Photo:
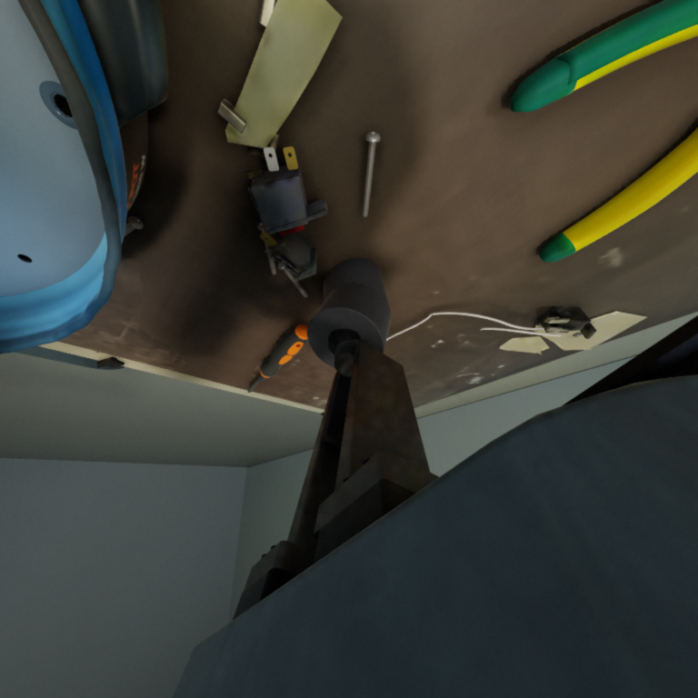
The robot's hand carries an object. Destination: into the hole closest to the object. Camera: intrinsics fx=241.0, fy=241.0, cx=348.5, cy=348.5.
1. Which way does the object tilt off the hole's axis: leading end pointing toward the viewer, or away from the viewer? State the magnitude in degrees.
17° away
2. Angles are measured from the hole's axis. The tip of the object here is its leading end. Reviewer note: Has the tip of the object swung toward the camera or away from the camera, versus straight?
The tip has swung 17° away from the camera.
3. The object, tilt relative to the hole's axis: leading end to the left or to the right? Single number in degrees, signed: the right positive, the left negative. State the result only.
-1
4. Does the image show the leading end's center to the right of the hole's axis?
Yes
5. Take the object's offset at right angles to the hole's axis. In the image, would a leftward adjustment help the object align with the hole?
Yes
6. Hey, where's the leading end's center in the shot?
(351, 354)
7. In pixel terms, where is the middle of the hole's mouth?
(344, 343)
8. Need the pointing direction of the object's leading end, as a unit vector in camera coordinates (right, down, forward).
[0.16, -0.40, 0.90]
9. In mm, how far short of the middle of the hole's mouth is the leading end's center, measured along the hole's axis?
8 mm
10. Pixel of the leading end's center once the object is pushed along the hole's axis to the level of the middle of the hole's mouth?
(354, 346)
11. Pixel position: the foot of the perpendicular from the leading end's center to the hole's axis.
(340, 350)
